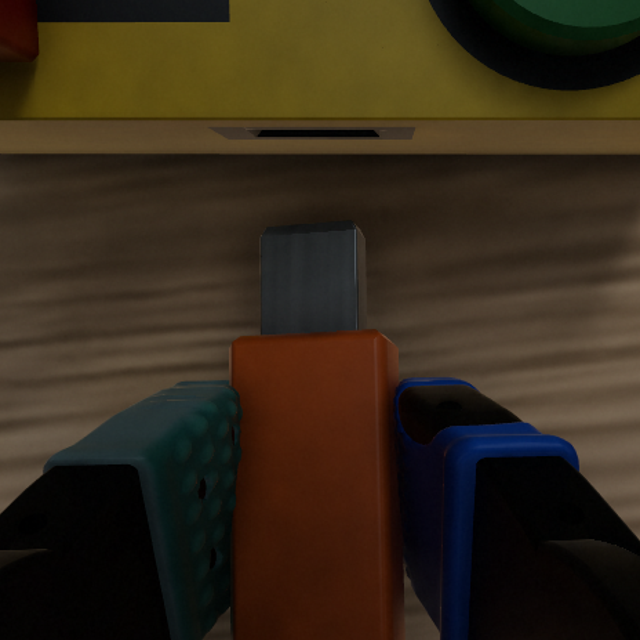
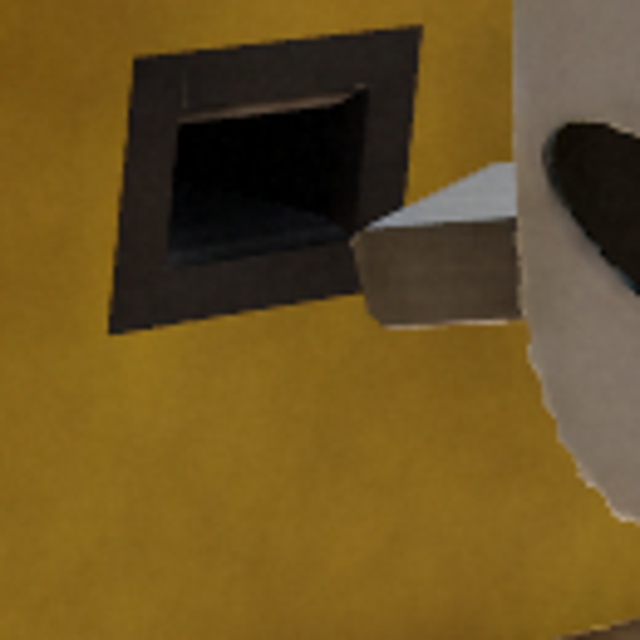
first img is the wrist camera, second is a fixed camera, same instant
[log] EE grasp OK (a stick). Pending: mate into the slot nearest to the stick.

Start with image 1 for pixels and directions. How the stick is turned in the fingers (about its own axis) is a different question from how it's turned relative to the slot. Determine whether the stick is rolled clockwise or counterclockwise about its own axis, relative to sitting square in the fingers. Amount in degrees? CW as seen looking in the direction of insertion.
counterclockwise, 11°
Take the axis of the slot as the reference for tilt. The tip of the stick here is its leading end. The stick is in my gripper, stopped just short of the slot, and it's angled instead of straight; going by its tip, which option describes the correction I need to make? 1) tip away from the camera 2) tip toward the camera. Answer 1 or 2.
2
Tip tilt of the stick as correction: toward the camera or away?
As correction, the tip should be tilted 15° toward the camera.
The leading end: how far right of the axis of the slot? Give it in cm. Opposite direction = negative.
0.0
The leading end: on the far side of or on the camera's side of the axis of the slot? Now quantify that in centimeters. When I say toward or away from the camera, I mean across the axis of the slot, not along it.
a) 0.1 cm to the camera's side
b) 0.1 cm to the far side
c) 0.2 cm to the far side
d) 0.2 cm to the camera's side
c
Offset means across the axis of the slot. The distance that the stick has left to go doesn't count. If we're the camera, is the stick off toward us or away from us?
away from us
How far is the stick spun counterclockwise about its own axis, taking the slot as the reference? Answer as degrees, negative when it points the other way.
11
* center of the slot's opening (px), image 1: (315, 133)
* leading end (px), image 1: (312, 226)
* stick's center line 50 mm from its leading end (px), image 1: (318, 631)
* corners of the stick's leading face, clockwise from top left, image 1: (258, 225), (356, 217), (365, 228), (272, 235)
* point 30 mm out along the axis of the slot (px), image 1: (317, 375)
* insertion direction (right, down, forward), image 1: [0.00, -0.99, -0.17]
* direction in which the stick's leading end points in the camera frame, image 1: [-0.02, -1.00, 0.10]
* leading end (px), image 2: (418, 247)
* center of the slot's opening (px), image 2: (268, 176)
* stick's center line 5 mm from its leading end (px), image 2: (493, 241)
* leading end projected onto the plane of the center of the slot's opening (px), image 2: (259, 205)
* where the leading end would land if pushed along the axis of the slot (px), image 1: (312, 134)
